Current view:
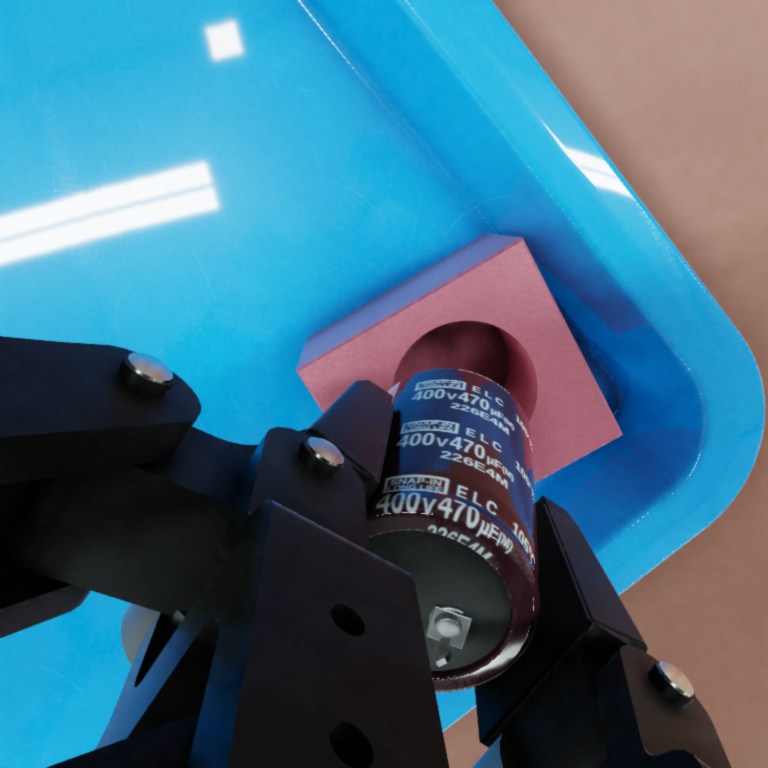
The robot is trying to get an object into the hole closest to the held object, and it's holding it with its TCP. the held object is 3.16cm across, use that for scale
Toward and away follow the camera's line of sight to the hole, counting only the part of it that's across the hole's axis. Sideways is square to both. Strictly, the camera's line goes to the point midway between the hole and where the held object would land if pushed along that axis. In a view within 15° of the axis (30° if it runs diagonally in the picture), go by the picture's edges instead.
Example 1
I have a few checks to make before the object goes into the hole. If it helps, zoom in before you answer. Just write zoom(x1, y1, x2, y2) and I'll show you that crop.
zoom(240, 260, 650, 670)
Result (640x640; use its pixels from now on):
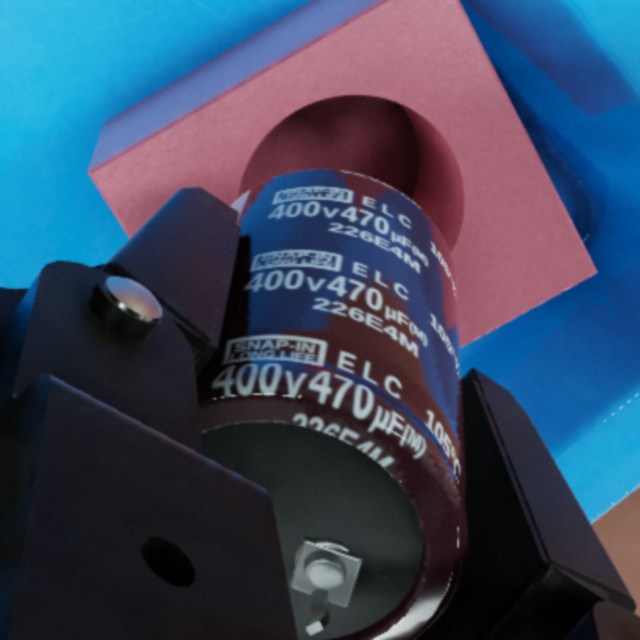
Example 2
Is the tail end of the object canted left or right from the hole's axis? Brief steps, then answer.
Leading end at (327, 282)
30 mm back along its center line: (299, 427)
If it were straight, that would be at (372, 383)
The difference has a component of 85.5 px left
At about 10.19 px/mm, that's 85.5 / 10.19 = 8.4 mm
Its tail end leans asin(8.4 / 30) = 16° that way, so its leading end points right
So: Left
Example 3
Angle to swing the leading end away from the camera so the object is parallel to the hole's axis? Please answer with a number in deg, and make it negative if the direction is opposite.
+2
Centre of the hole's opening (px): (351, 208)
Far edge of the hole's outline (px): (401, 302)
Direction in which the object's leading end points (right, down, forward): [0.18, -0.40, 0.90]
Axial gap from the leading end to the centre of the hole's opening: 19.5 mm
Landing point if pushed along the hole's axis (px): (307, 238)
